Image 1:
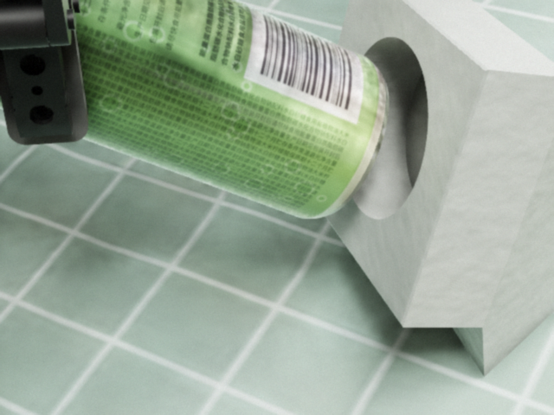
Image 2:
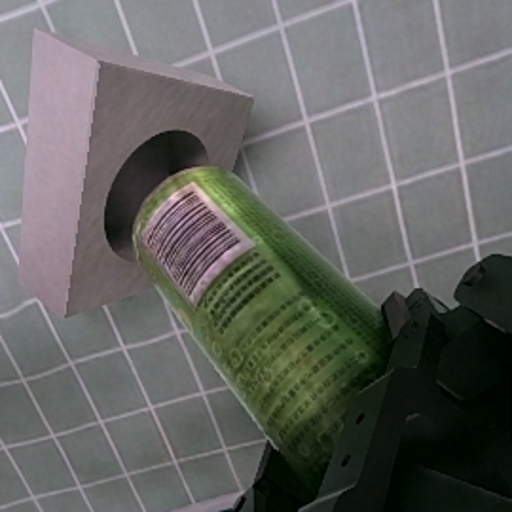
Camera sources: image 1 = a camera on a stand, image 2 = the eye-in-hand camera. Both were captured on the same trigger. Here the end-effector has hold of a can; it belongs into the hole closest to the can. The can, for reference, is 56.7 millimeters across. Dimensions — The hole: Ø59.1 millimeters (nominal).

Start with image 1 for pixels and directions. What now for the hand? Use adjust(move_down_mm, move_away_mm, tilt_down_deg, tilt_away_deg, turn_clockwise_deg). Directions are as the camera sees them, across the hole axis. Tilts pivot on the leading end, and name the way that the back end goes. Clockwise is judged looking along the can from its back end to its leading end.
adjust(-5.6, -9.0, 16, 0, 0)
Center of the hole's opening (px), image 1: (381, 128)
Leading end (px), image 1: (344, 142)
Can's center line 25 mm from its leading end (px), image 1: (279, 116)
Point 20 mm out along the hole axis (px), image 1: (325, 124)
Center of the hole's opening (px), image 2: (162, 200)
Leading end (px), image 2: (187, 220)
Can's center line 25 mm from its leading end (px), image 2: (218, 254)
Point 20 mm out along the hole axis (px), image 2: (198, 222)
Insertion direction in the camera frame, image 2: [-0.79, -0.53, 0.31]
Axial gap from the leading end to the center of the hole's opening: 8 mm
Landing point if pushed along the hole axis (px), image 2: (173, 211)
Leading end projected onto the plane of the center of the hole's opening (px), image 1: (367, 144)
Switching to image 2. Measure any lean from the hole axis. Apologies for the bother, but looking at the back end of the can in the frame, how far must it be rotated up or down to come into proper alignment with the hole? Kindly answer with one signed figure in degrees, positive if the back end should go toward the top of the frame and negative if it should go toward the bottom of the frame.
+12°
